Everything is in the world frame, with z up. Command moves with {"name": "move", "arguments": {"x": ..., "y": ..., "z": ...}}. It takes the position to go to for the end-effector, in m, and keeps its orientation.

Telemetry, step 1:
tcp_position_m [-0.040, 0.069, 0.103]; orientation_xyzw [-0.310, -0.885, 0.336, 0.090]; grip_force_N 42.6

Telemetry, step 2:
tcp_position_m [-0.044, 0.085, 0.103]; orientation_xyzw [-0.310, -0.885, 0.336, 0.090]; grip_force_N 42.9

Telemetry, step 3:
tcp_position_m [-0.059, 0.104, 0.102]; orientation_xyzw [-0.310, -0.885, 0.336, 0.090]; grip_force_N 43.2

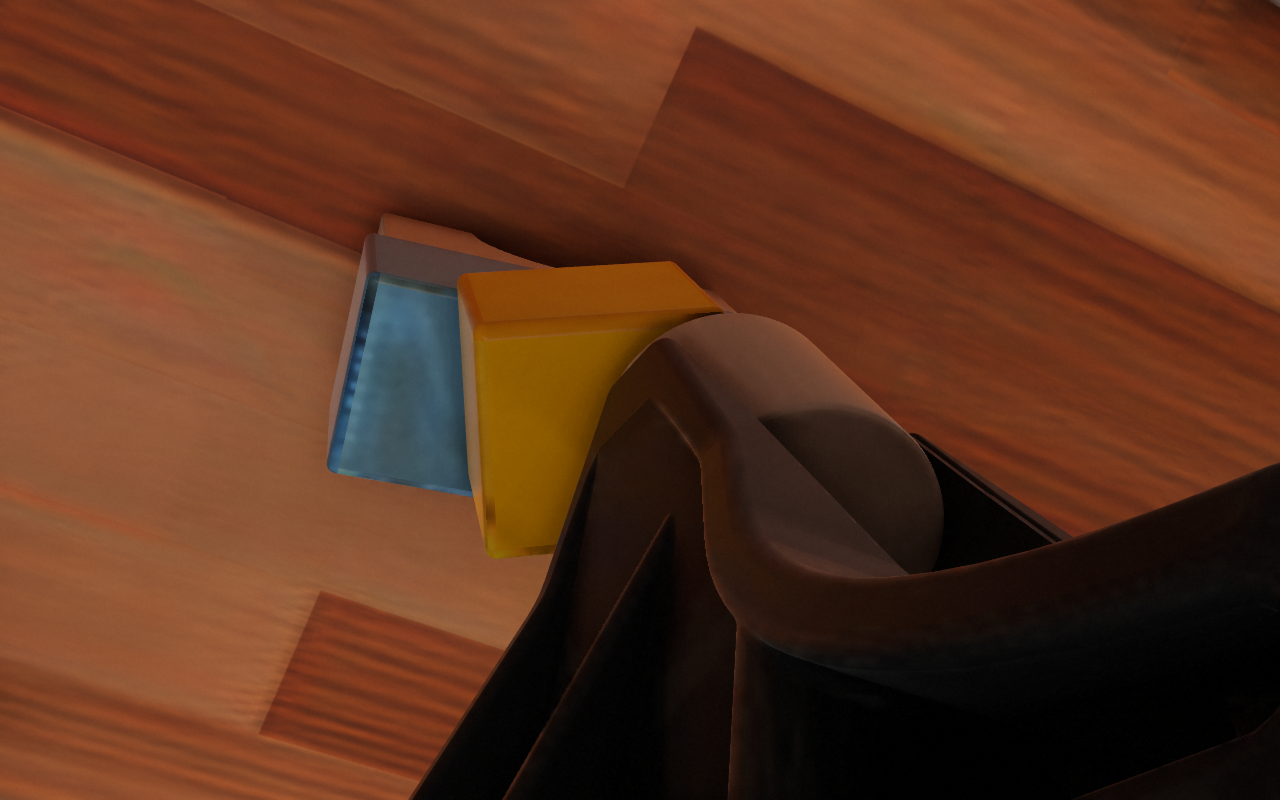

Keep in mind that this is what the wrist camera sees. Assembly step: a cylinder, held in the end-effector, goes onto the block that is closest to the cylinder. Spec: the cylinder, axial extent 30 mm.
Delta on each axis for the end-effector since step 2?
[-0.015, 0.019, -0.001]
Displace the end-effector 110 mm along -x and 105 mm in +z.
{"name": "move", "arguments": {"x": -0.169, "y": 0.104, "z": 0.207}}
